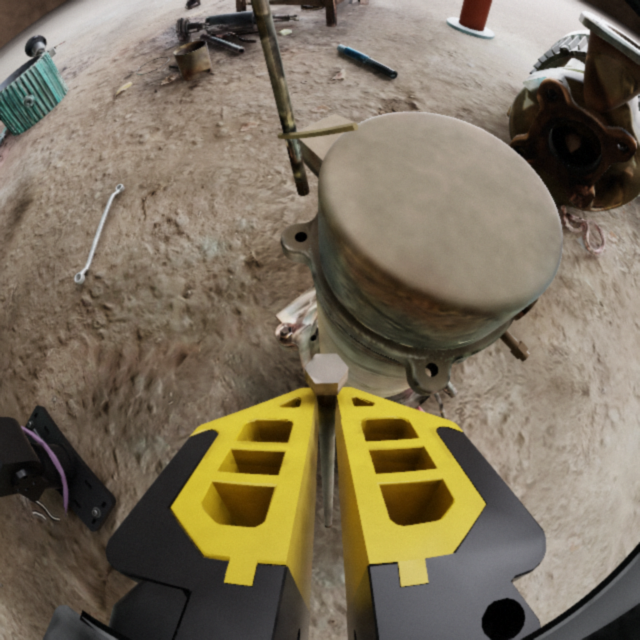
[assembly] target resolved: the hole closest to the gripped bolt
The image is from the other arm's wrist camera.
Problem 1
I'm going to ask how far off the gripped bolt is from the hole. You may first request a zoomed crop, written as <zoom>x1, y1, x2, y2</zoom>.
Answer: <zoom>220, 120, 360, 260</zoom>
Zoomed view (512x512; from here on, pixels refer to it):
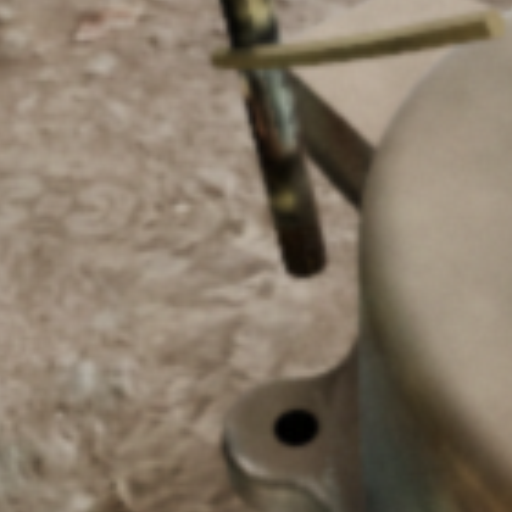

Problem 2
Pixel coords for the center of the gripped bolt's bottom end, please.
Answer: (306, 267)

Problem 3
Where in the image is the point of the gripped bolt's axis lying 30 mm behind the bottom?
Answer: (256, 42)

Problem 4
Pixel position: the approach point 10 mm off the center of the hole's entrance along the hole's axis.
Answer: (290, 382)

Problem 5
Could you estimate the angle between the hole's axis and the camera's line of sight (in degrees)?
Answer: 34°

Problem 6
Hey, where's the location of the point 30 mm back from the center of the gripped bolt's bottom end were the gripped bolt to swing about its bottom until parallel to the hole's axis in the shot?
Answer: (288, 68)

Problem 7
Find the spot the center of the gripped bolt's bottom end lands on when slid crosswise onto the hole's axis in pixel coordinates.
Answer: (280, 309)

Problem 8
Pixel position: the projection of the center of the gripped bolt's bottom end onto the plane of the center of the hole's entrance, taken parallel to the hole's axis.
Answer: (318, 387)

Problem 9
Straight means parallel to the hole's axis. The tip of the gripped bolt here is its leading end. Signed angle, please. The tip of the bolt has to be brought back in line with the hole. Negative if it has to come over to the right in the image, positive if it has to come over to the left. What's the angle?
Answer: 5°

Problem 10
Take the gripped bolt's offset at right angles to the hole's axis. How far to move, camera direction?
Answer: 6.1 mm toward the camera.

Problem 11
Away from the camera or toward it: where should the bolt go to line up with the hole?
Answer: Toward it

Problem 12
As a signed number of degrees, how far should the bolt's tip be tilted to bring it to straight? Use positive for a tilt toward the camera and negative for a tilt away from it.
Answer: -11°
